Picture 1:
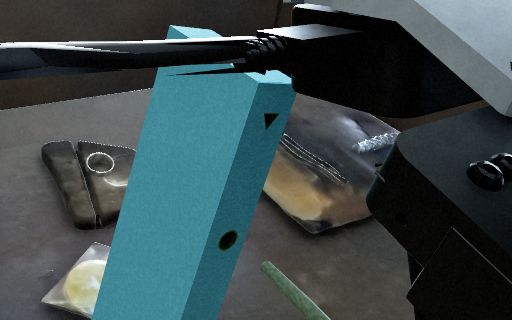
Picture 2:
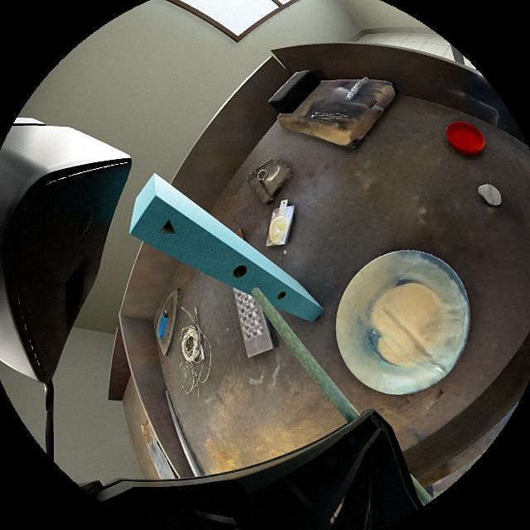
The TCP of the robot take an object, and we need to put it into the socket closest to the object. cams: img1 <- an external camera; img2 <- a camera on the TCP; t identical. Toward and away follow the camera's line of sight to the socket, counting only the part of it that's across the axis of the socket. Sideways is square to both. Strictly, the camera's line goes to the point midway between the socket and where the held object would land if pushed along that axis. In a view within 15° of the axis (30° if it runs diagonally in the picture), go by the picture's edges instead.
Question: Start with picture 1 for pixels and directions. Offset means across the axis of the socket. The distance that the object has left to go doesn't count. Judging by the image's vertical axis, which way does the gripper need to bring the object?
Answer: Down
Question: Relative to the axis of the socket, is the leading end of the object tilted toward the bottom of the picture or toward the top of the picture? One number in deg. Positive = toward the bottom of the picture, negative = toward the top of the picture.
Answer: -3
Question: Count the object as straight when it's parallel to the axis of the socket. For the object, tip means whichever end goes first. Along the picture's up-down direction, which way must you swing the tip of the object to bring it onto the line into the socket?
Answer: Downward
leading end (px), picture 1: [263, 264]
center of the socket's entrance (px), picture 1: [228, 240]
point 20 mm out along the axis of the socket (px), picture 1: [264, 273]
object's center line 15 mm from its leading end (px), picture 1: [291, 292]
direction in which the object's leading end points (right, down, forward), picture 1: [-0.61, -0.52, 0.60]
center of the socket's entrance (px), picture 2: [240, 271]
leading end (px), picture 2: [254, 289]
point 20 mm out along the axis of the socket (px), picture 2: [256, 295]
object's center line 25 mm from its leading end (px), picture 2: [282, 328]
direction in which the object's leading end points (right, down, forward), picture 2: [-0.51, -0.59, 0.63]
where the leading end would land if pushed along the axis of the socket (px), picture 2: [239, 268]
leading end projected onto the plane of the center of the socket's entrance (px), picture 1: [232, 235]
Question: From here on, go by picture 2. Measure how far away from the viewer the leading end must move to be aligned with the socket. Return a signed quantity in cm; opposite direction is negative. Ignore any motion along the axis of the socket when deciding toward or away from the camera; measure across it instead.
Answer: 0.20
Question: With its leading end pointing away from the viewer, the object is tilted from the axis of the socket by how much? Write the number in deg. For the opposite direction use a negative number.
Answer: -3
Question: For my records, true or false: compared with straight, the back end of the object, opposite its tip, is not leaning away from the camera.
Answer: False
